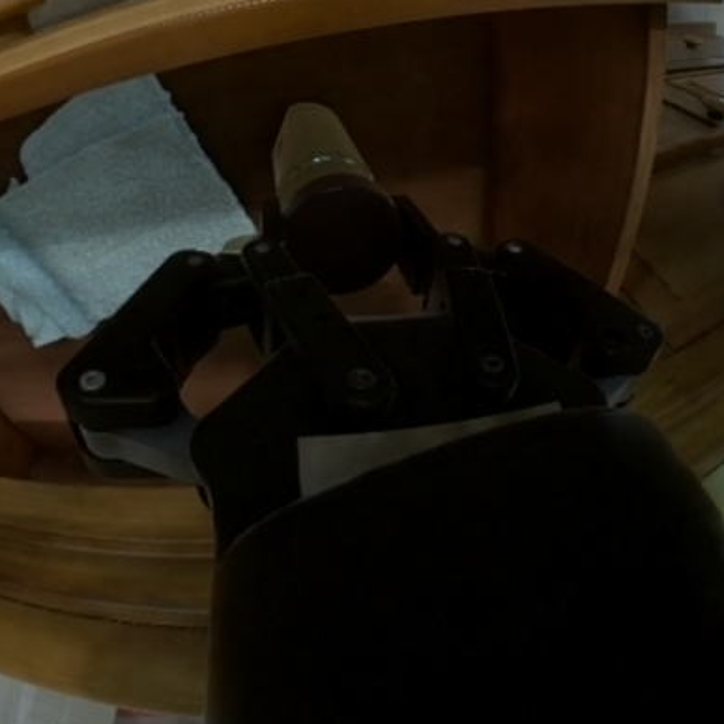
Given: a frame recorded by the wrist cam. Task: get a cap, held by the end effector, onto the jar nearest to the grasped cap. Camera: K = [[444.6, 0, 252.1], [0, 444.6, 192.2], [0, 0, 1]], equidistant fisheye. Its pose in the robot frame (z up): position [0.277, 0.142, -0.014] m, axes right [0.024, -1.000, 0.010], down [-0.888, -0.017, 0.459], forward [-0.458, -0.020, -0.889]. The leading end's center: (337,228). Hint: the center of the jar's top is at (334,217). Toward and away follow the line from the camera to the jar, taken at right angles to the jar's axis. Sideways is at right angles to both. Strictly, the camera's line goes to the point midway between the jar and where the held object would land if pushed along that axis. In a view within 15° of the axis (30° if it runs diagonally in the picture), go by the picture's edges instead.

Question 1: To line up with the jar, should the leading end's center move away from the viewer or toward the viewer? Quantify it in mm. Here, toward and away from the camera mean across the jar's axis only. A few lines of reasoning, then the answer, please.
Leading end at (337,228), jar at (334,217)
Gap along the axis ≈ 9.4 mm
Pushed straight on, it lands at (333,215)
Its miss has a component of 1.8 px toward the viewer
Scale that way ≈ 2.2 px/mm
Offset = 1.8 / 2.2 = 0.8 mm
Answer: away, 0.8 mm
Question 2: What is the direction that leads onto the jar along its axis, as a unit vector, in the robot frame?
[0.00, 0.00, -1.00]
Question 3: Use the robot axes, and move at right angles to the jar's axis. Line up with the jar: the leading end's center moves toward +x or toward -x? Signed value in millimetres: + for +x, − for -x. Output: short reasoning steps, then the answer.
Move to the right ≈ 0.0 mm, along [0.38, -0.93, 0.00]
Move away from the viewer ≈ 0.8 mm, along [-0.93, -0.38, 0.00]
x: 0.0 × 0.38 + 0.8 × -0.93 = -0.7 mm
Answer: -0.7
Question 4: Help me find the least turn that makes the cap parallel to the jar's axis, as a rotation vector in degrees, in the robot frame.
[1, -3, 0]
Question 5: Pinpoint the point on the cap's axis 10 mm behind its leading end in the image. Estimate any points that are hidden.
(342,242)
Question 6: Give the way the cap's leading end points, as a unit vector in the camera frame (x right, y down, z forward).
[0.00, -0.42, 0.91]
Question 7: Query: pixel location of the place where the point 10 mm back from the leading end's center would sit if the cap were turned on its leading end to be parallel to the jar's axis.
(342,243)
